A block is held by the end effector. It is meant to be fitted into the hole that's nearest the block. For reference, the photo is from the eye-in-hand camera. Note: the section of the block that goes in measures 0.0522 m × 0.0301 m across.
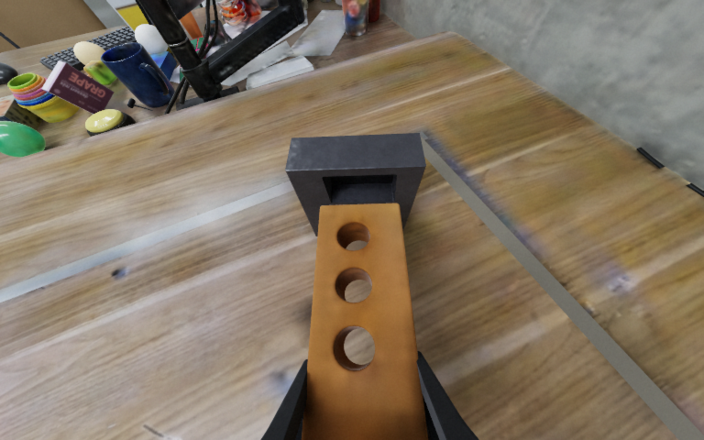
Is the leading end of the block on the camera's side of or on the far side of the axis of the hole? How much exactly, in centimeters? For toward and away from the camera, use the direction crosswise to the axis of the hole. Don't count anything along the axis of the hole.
Camera's side, 1.35 cm

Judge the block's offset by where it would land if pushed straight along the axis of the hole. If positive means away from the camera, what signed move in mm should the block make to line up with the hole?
+13.5 mm

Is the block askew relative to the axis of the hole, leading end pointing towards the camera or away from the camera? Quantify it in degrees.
Towards, 1 deg

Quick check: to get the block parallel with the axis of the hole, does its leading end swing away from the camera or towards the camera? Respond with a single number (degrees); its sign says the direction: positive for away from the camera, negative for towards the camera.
1
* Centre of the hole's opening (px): (360, 190)
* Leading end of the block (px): (361, 215)
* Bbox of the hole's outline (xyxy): [321, 174, 399, 203]
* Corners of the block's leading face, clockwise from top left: (320, 204), (402, 202), (397, 224), (328, 225)
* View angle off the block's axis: 61 deg
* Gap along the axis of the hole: 3.13 cm
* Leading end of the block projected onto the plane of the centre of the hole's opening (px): (360, 179)
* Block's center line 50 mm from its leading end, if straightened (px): (362, 290)
